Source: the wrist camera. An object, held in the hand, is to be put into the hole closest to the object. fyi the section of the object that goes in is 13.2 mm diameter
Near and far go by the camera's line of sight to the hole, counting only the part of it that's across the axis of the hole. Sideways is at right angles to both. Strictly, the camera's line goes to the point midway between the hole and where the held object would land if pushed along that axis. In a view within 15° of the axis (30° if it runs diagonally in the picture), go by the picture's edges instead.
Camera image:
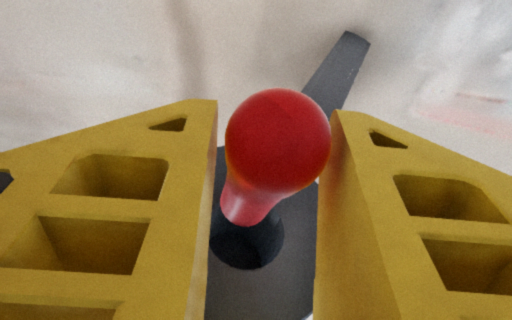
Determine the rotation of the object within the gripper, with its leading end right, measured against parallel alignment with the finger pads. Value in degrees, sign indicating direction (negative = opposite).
-6
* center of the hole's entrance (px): (245, 230)
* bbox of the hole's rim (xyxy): [205, 194, 284, 269]
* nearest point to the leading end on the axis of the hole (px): (250, 220)
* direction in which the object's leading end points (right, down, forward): [-0.17, 0.36, 0.92]
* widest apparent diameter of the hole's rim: 80 px
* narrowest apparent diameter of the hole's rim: 74 px
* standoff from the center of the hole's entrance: 5.5 mm
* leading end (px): (244, 203)
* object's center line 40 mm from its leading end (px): (289, 120)
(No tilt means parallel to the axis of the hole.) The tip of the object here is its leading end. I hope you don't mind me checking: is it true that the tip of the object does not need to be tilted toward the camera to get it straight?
No
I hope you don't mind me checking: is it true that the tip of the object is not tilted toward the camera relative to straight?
Yes
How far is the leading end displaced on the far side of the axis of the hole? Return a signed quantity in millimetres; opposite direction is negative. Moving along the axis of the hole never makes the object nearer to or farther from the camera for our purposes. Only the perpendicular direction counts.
3.2
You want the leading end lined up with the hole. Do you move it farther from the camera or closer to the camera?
closer
